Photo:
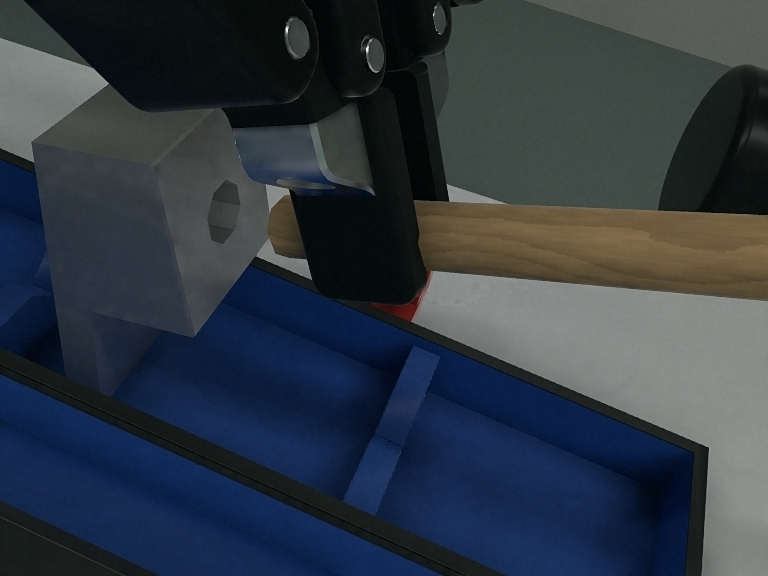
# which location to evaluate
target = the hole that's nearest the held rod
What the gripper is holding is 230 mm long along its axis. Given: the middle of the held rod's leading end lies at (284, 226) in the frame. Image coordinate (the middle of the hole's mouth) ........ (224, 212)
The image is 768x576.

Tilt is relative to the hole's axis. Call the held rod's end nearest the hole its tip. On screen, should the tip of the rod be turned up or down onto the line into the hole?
up
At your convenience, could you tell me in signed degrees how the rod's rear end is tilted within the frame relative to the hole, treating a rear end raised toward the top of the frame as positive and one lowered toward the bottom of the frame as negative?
+6°
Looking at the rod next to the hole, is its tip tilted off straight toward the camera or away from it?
Its tip is tilted off away from the camera.
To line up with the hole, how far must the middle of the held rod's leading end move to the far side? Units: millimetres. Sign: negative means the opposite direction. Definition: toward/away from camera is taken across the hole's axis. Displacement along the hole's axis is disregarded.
3.1
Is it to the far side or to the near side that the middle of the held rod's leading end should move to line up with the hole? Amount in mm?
Far side, 3.1 mm
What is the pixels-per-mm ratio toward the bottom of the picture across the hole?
4.7
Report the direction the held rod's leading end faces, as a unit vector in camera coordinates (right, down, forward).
[-0.87, -0.09, 0.48]
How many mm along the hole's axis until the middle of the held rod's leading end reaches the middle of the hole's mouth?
15.2 mm
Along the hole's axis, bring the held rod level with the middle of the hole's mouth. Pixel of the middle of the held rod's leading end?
(217, 212)
